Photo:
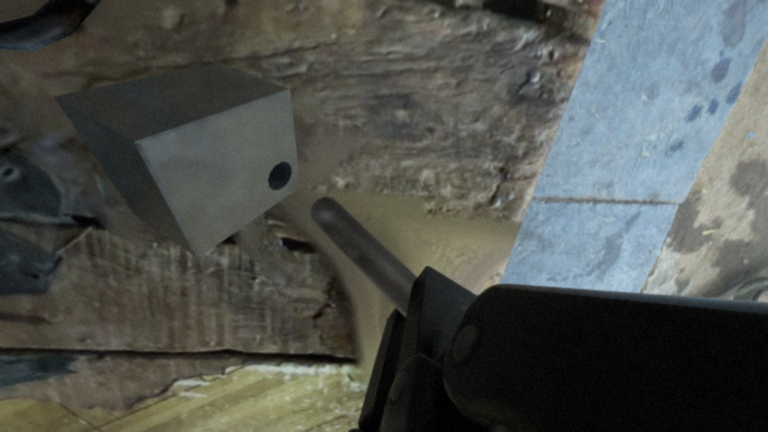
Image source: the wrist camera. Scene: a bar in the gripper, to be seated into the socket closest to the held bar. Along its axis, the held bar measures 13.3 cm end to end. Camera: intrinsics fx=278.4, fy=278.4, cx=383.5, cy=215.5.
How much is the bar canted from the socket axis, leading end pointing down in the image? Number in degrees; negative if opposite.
-13.5
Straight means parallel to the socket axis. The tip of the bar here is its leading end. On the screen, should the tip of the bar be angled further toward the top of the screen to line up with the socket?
No
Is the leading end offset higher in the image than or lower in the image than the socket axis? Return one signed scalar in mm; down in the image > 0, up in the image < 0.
3.6
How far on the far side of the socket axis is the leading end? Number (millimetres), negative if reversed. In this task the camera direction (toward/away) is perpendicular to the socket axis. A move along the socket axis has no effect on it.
-6.5
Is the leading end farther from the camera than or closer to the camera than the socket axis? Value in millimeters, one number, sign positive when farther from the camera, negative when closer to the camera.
-6.5
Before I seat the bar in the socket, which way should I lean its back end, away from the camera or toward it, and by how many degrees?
Away from the camera, by 6.0 degrees.
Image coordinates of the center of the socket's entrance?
x=280, y=176
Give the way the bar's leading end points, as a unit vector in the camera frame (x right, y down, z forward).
[-0.70, -0.59, 0.39]
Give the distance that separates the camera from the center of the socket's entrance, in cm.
13.4 cm
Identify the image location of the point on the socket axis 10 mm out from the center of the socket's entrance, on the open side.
x=297, y=184
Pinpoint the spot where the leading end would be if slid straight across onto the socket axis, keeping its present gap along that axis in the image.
x=328, y=200
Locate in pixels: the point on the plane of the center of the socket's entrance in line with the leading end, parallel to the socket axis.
x=267, y=178
